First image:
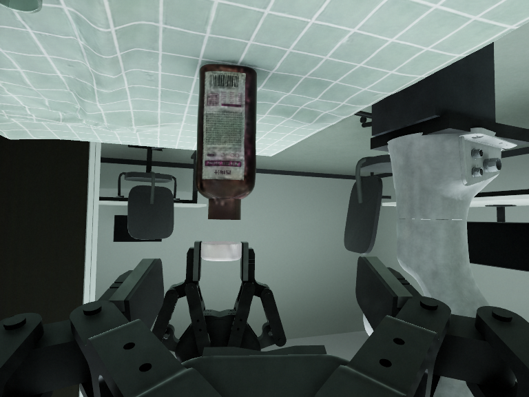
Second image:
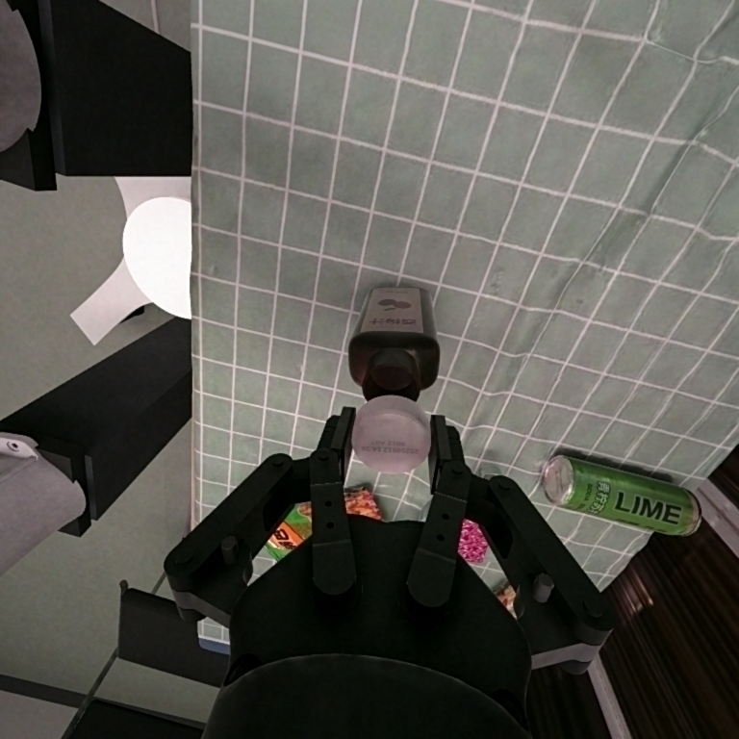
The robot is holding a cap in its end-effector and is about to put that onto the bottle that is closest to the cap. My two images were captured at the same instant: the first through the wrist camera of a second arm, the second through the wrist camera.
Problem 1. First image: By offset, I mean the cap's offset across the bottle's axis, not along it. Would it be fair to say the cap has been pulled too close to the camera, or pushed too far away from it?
pulled
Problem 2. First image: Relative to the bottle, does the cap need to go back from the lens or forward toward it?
Back from the lens, 10.0 mm.
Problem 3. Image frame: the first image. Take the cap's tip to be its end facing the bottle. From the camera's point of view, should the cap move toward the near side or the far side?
Toward the far side.
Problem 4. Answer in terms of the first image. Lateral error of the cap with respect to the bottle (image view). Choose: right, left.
Left
